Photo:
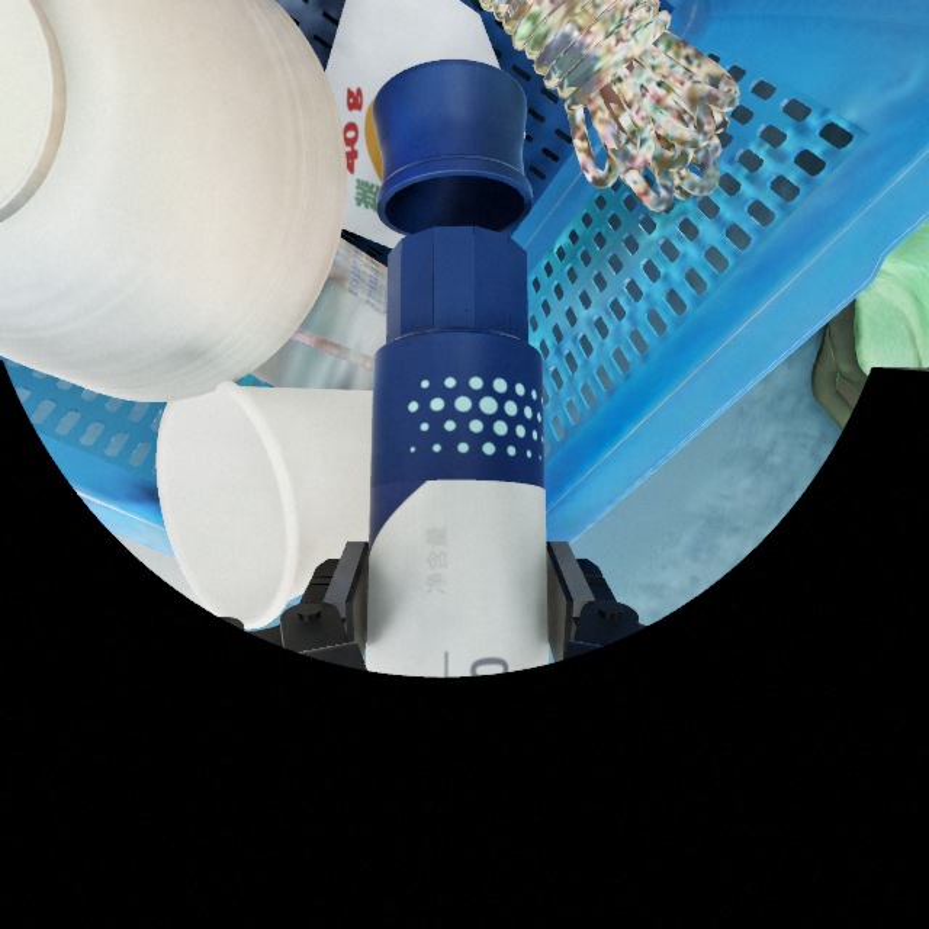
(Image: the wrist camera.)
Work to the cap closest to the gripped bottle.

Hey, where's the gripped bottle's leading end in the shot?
(458, 262)
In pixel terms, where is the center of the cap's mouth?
(455, 210)
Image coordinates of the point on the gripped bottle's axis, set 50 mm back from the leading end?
(457, 425)
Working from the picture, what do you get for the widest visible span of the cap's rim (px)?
140 px
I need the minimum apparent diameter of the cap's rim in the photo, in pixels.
63 px
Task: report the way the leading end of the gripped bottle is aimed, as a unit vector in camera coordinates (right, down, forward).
[0.00, -0.99, 0.16]
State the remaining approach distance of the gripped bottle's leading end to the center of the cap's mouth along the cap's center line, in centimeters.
1.77 cm
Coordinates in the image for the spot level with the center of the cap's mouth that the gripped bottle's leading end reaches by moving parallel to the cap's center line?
(454, 204)
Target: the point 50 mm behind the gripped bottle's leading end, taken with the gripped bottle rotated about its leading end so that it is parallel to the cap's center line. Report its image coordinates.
(467, 428)
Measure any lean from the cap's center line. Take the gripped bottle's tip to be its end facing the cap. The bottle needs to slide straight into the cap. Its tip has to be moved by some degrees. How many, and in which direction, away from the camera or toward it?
7 degrees, toward the camera.
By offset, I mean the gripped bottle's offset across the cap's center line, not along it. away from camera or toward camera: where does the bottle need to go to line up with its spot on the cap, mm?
away from camera, 4.5 mm
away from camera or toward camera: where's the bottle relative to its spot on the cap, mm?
toward camera, 4.5 mm
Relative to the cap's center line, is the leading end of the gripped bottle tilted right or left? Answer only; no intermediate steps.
right
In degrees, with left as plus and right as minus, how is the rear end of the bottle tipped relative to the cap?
+3°
